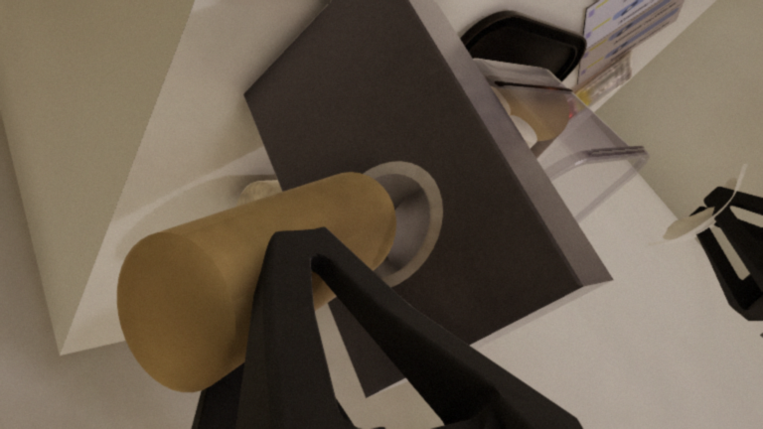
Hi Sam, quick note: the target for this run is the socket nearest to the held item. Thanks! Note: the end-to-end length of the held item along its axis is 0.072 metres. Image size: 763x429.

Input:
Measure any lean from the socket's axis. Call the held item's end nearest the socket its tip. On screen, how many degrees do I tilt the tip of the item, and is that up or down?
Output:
18°, down

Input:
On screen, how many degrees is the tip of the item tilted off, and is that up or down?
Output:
18°, up

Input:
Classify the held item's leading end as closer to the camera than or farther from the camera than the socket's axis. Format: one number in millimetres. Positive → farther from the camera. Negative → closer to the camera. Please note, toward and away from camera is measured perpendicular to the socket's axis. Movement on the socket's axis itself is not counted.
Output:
0.5

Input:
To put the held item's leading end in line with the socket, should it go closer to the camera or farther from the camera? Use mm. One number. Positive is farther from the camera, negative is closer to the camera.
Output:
-0.5

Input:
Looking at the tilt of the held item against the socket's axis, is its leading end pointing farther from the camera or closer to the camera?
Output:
farther

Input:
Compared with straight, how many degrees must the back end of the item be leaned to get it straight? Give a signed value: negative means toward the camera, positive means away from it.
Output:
+5°
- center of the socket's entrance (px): [379, 227]
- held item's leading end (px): [347, 227]
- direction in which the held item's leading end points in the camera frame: [0.48, -0.25, 0.84]
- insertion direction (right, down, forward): [0.56, 0.07, 0.83]
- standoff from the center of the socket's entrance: 18.6 mm
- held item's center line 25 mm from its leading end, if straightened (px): [295, 222]
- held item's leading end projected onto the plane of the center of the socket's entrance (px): [378, 229]
